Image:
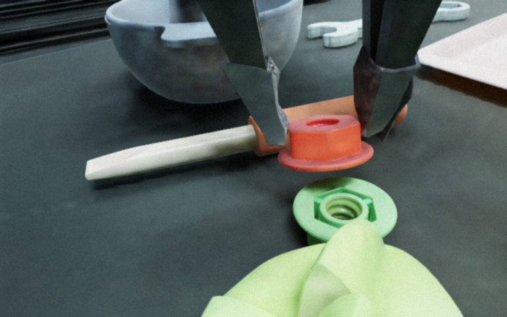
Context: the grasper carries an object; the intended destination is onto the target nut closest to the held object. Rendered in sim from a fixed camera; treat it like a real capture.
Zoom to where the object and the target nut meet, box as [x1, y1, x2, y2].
[170, 57, 430, 317]
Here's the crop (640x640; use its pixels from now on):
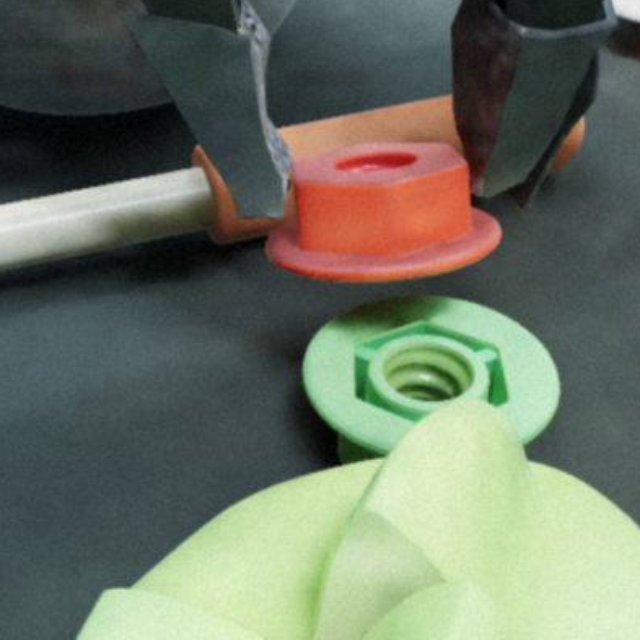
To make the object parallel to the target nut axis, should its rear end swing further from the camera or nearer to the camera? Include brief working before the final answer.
If it were straight, the object would be seen about 57° from end-on
It's seen about 72° from end-on
Its rear end leans 72 - 57 = 15° further from the camera, so its lower end points nearer to the camera
Answer: nearer
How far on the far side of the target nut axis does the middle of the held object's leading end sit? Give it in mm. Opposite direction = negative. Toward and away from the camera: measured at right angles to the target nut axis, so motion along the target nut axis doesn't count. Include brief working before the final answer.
Lower end at [380, 245], target nut at [428, 364]
Gap along the axis ≈ 7.9 mm
Pushed straight on, it lands at [379, 288]
Its miss has a component of 73.2 px further from the camera
Scale that way ≈ 4.15 px/mm
Offset = 73.2 / 4.15 = 17.6 mm
Answer: +17.6
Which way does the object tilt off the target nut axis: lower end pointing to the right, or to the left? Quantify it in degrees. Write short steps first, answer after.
Lower end at [380, 245]
10 mm back along its center line: [376, 181]
If it were straight, that would be at [382, 187]
The difference has a component of 7.2 px to the left
At about 6.95 px/mm, that's 7.2 / 6.95 = 1.0 mm
Its rear end leans asin(1.0 / 10) = 6° that way, so its lower end points to the right
Answer: 6 degrees right
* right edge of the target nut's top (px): [560, 374]
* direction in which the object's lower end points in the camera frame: [0.12, 0.95, 0.29]
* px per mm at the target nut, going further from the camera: 4.6
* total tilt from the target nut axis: 16 degrees
